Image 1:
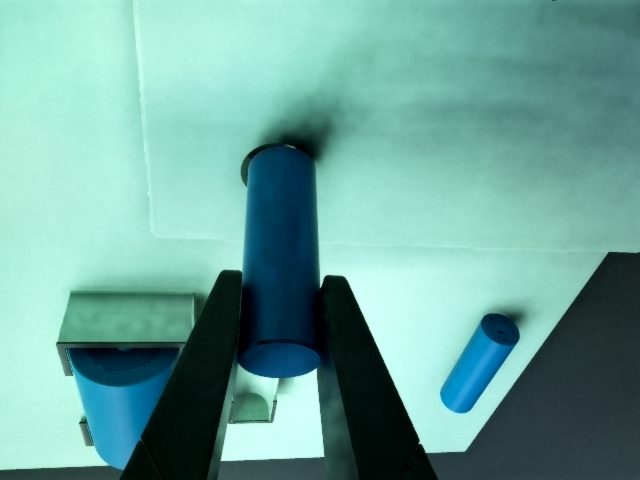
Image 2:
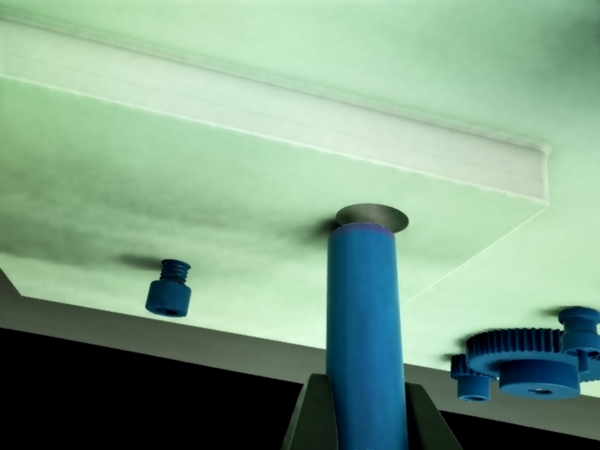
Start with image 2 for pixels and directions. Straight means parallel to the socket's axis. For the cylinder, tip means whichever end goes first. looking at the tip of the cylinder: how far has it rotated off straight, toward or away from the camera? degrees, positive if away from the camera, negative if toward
+7°
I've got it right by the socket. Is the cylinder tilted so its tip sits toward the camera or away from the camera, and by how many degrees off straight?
Tip away from the camera, 7°
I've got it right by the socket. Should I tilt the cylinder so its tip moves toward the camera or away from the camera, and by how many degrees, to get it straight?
Tip toward the camera, 7°
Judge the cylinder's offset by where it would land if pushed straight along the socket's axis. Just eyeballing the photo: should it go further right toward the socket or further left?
It should go further right.
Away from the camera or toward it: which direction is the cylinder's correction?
Toward the camera.
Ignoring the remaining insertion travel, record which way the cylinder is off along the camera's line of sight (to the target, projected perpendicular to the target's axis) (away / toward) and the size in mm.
Away, 3.1 mm
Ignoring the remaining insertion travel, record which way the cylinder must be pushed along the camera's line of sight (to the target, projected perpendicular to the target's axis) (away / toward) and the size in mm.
Toward, 3.1 mm
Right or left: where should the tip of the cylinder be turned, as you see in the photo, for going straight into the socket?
right
